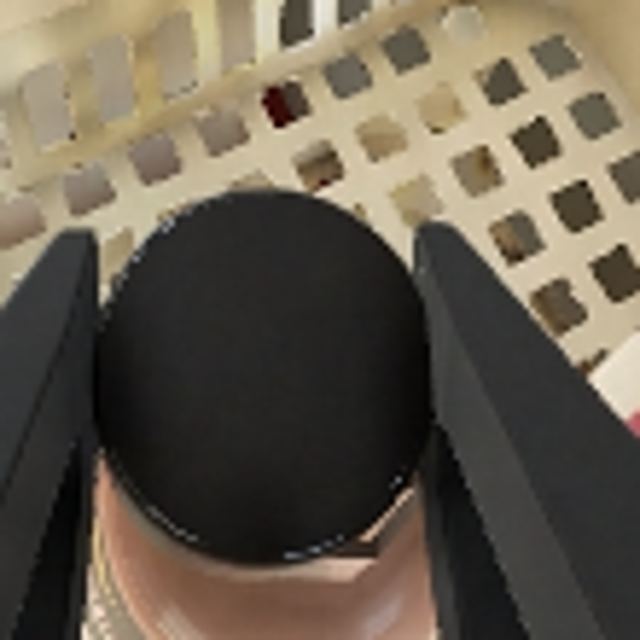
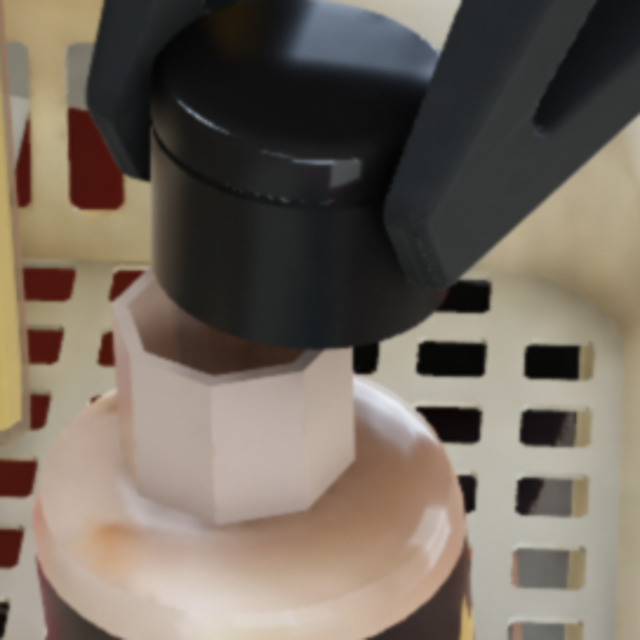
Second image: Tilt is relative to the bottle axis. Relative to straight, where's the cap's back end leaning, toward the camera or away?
It's leaning away from the camera.

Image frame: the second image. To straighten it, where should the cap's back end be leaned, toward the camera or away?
It should be leaned toward the camera.

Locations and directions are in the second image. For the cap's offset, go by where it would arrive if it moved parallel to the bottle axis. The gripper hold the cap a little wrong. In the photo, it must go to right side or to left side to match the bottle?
Left side

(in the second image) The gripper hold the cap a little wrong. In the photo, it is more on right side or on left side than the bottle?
Right side

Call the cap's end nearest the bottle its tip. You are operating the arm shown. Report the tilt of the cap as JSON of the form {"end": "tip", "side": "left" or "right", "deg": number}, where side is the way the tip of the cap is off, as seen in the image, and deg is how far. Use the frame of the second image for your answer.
{"end": "tip", "side": "left", "deg": 6}

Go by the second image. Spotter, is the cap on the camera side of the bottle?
Yes

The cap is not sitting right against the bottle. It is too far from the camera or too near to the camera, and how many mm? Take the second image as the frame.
Too near to the camera, by 5 mm.
